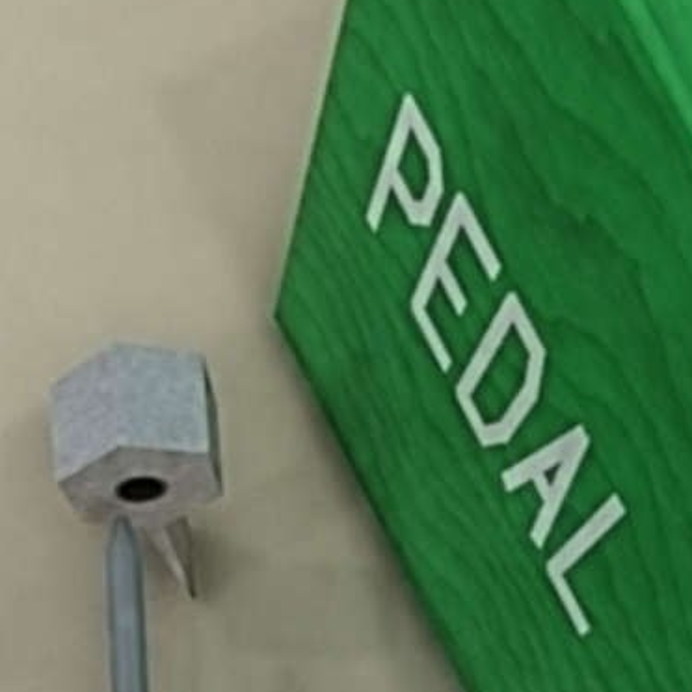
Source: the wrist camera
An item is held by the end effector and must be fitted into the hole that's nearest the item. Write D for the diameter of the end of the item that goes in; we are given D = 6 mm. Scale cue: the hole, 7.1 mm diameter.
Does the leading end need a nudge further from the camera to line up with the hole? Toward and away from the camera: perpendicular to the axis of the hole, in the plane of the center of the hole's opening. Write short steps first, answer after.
Leading end at (121, 517), hole at (141, 489)
Gap along the axis ≈ 3.3 mm
Pushed straight in, it lands at (119, 497)
Its miss has a component of 6.0 px further from the camera
Scale that way ≈ 3.23 px/mm
Offset = 6.0 / 3.23 = 1.9 mm
Answer: no
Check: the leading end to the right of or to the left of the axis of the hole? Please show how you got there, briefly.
Leading end at (121, 517), hole at (141, 489)
Gap along the axis ≈ 3.3 mm
Pushed straight in, it lands at (119, 497)
Its miss has a component of 21.9 px to the left
Scale that way ≈ 6.4 px/mm
Offset = 21.9 / 6.4 = 3.4 mm
Answer: left
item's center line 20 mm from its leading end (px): (127, 641)
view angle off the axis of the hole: 63°
